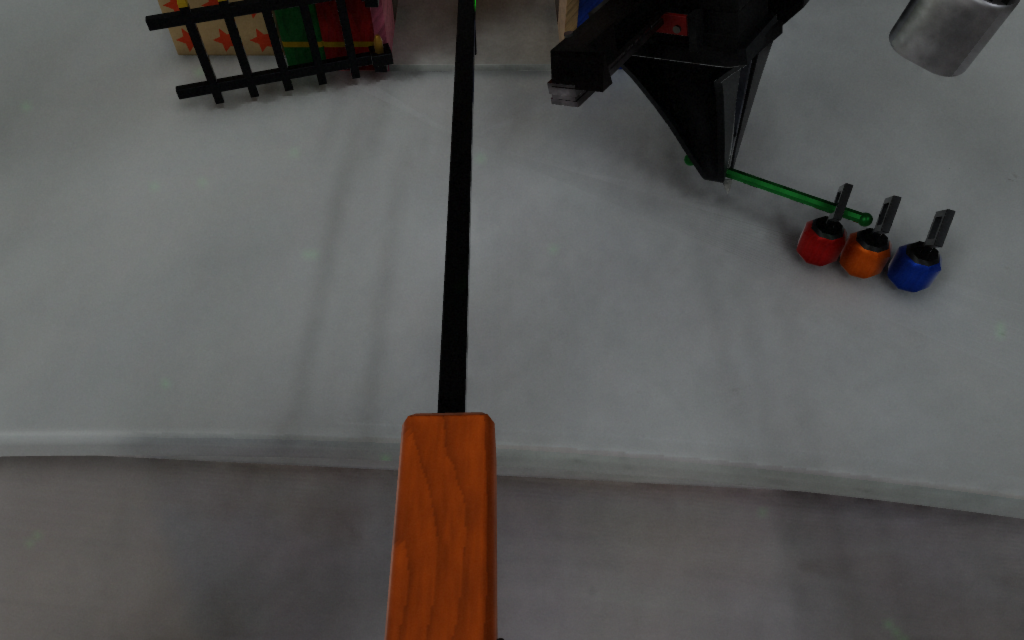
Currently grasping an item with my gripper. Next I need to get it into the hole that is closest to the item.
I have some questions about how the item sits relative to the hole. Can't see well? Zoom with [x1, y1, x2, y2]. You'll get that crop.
[780, 170, 890, 280]
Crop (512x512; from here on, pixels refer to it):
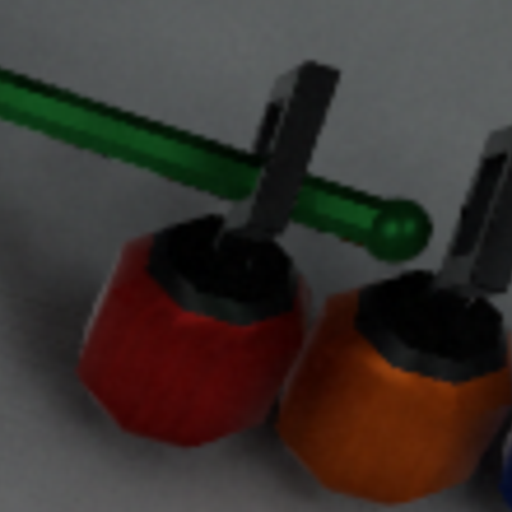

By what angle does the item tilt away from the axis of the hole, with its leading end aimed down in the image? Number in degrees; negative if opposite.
4

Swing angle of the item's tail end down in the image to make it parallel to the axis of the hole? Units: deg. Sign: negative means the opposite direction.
4

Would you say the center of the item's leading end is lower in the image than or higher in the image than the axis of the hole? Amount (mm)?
Lower, 3.8 mm

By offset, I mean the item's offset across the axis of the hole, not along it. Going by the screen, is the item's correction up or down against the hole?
The correction is up on the screen.

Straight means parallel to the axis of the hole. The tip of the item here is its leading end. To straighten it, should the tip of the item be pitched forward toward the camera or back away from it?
The tip should be pitched back away from the camera.
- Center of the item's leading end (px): (429, 242)
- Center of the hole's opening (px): (479, 206)
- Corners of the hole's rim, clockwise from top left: (485, 159), (509, 151), (472, 254), (449, 258)
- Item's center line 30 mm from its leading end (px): (70, 118)
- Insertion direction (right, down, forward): [0.93, 0.30, -0.22]
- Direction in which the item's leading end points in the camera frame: [0.82, 0.40, -0.41]
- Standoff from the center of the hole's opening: 2.6 mm
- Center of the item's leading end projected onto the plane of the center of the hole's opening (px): (462, 251)
